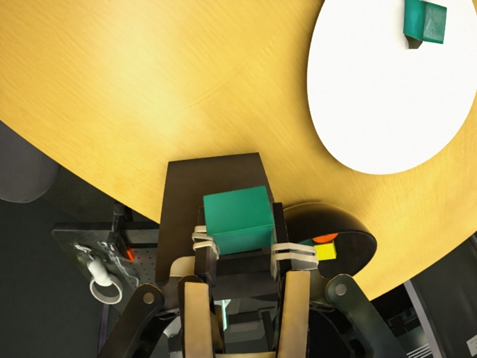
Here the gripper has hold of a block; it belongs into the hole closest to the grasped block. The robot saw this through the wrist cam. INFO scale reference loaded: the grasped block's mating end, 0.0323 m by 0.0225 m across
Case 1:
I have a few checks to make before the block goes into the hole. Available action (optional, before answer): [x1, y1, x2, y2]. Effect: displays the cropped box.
[200, 160, 330, 290]
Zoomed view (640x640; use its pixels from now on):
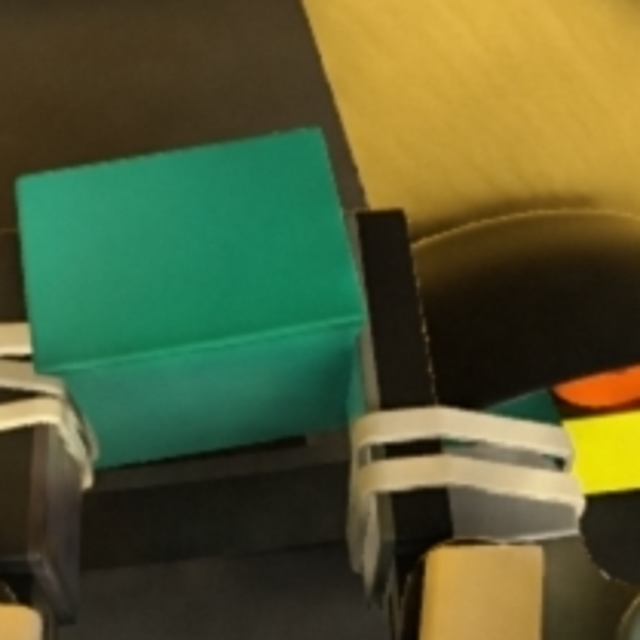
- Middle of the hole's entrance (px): [187, 384]

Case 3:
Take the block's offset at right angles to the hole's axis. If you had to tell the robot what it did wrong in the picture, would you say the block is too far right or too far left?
I'd say it's too far right.

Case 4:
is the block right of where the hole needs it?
yes

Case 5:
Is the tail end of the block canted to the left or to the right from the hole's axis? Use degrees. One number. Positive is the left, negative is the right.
3
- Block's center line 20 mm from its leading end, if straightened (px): [201, 261]
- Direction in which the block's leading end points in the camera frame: [0.08, 0.55, 0.83]
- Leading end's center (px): [204, 365]
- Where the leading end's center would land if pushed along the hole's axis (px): [205, 396]
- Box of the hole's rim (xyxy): [54, 300, 330, 475]
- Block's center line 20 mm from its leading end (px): [192, 302]

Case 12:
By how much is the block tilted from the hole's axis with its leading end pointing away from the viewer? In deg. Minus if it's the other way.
15

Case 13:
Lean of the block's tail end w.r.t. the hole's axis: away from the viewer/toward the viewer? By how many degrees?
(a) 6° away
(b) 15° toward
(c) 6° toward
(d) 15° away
b

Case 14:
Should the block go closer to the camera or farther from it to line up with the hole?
Farther
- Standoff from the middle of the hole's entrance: 7 mm

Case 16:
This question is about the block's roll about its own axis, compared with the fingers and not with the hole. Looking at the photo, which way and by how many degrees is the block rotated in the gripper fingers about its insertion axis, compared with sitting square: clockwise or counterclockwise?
counterclockwise, 6°

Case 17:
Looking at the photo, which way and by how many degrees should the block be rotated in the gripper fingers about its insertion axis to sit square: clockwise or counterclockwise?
clockwise, 6°
